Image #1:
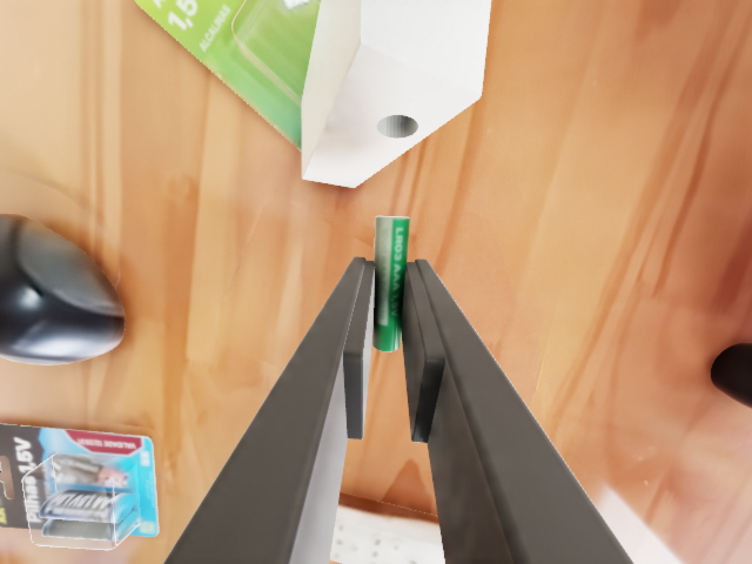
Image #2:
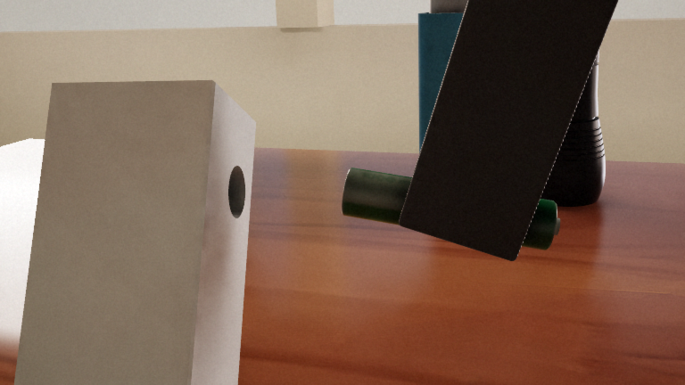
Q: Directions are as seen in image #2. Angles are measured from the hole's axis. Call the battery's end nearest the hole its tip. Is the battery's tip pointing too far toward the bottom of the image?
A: No
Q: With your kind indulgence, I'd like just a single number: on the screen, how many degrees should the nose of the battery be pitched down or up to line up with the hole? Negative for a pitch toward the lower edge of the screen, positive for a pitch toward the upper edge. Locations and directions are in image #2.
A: -9°
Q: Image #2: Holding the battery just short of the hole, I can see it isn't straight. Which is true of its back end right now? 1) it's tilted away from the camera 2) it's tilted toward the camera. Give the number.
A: 1
